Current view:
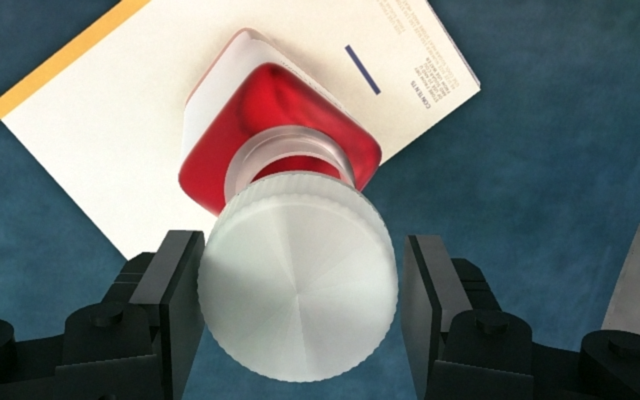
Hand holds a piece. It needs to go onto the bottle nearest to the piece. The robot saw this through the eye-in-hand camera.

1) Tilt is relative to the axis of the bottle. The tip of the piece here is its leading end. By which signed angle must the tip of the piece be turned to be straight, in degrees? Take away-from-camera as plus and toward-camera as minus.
-5°
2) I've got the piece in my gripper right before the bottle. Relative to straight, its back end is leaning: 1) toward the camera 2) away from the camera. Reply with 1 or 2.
1
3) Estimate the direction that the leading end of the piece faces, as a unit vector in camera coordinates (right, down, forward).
[0.01, -0.28, 0.96]
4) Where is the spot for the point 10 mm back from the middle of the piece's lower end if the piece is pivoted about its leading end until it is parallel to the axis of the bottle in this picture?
[307, 278]
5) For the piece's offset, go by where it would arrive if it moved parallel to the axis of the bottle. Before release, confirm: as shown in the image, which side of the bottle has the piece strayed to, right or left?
Left
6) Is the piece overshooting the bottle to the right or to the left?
left
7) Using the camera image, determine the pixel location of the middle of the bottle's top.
[299, 210]
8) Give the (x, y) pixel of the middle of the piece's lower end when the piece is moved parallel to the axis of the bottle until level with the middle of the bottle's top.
[278, 196]
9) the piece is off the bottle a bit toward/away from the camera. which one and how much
toward, 6 mm
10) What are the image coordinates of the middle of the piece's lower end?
[301, 260]
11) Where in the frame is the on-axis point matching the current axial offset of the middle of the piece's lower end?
[327, 277]
